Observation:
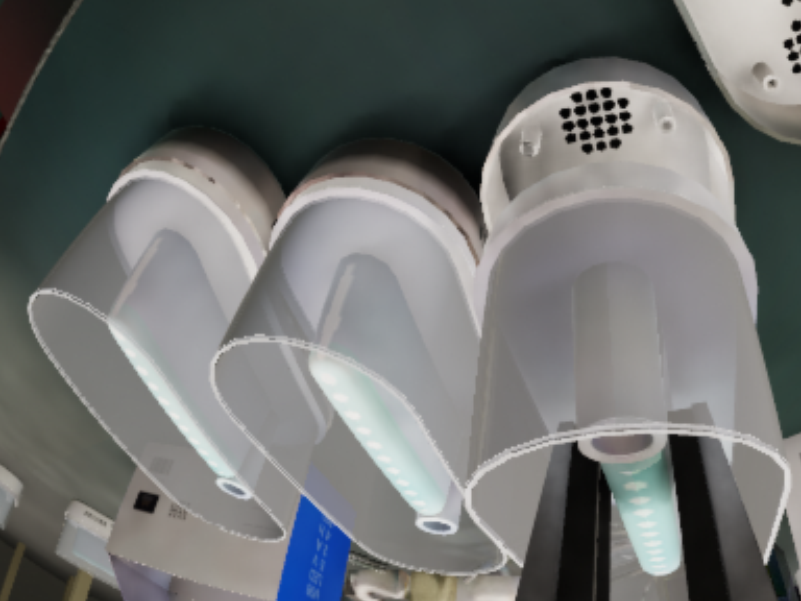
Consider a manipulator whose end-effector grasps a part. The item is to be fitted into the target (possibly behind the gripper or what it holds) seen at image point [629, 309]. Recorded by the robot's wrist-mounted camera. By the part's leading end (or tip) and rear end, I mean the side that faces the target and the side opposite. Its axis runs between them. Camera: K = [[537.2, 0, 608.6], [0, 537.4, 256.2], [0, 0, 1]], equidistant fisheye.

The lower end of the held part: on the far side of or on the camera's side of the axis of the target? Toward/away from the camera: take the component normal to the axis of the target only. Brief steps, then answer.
Leading end at (634, 373), target at (629, 309)
Gap along the axis ≈ 23.6 mm
Pushed straight in, it lands at (629, 326)
Its miss has a component of 16.6 px away from the camera
Scale that way ≈ 1.81 px/mm
Offset = 16.6 / 1.81 = 9.2 mm
=> far side

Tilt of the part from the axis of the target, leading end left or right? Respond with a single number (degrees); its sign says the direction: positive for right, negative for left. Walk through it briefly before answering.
Leading end at (634, 373)
50 mm back along its center line: (645, 500)
If it were straight, that would be at (648, 498)
The difference has a component of 2.6 px left
At about 3.28 px/mm, that's 2.6 / 3.28 = 0.8 mm
Its rear end leans asin(0.8 / 50) = 1° that way, so its leading end points right
=> 1

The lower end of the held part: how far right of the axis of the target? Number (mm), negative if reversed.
-0.8

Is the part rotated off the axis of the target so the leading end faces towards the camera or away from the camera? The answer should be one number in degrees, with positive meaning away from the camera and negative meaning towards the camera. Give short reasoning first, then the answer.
If it were straight, the part would be seen about 52° from end-on
It's seen about 53° from end-on
Its rear end leans 53 - 52 = 1° away from the camera, so its leading end points towards the camera
=> -1
